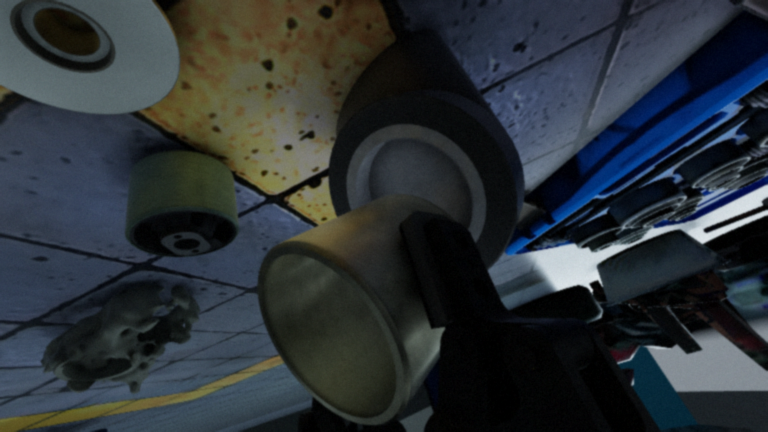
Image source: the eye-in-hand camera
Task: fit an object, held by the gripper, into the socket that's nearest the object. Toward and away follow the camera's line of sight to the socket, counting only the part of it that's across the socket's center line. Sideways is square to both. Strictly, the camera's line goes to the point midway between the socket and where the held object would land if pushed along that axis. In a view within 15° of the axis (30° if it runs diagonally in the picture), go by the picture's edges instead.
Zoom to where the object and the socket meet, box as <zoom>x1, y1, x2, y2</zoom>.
<zoom>230, 30, 590, 390</zoom>
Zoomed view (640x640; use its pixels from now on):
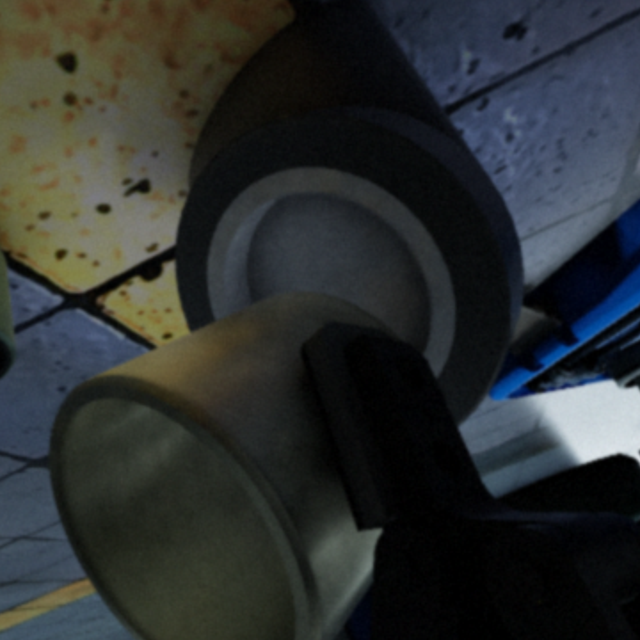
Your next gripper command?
Tilt the object's rear end 7.0° right, pivoting on its leading end. Shift the object 22.4 mm left and 5.7 mm toward the camera. Then guide it straight in.
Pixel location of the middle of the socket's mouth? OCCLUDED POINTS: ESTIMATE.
(317, 305)
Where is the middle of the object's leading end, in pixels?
(320, 413)
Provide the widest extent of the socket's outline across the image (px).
227 px
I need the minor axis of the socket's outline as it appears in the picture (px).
191 px
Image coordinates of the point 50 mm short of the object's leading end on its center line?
(197, 515)
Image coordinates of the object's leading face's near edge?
(403, 338)
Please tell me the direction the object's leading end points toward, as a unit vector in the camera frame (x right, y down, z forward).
[0.57, -0.31, 0.76]
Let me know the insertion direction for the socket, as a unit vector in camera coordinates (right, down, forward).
[0.48, -0.39, 0.78]
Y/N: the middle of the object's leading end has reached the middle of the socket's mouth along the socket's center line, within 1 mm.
No
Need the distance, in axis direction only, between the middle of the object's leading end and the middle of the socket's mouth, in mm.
28.7 mm
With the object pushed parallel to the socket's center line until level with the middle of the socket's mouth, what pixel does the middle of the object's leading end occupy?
(359, 366)
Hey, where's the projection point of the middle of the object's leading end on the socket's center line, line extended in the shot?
(272, 343)
